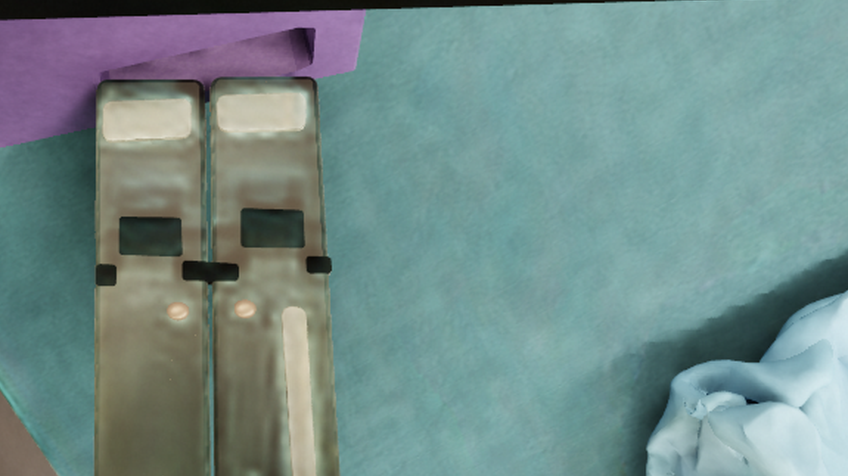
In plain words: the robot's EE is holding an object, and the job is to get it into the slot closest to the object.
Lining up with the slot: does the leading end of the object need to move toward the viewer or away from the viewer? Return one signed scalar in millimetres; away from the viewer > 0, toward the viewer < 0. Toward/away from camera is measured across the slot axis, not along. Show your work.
Leading end at [206, 92], slot at [205, 70]
Gap along the axis ≈ 4.6 mm
Pushed straight in, it lands at [204, 76]
Its miss has a component of 5.5 px away from the viewer
Scale that way ≈ 2.36 px/mm
Offset = 5.5 / 2.36 = 2.3 mm
Final answer: -2.3
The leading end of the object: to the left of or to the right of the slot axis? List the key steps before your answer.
Leading end at [206, 92], slot at [205, 70]
Gap along the axis ≈ 4.6 mm
Pushed straight in, it lands at [204, 76]
Its miss has a component of 2.3 px to the left
Scale that way ≈ 3.74 px/mm
Offset = 2.3 / 3.74 = 0.6 mm
Final answer: Left
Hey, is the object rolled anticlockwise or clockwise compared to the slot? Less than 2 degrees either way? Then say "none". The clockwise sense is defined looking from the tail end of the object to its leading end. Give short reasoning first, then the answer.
Across its leading end, its midline runs from [102, 93] to [311, 90]
Matched to the slot, that would run from [104, 99] to [312, 83]
So it's rolled about 5° clockwise
Final answer: Clockwise
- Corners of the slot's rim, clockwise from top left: [90, 74], [316, 23], [312, 67], [107, 112]
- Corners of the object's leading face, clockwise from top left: [97, 76], [315, 72], [308, 106], [106, 110]
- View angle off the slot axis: 55 degrees
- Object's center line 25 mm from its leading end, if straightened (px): [222, 176]
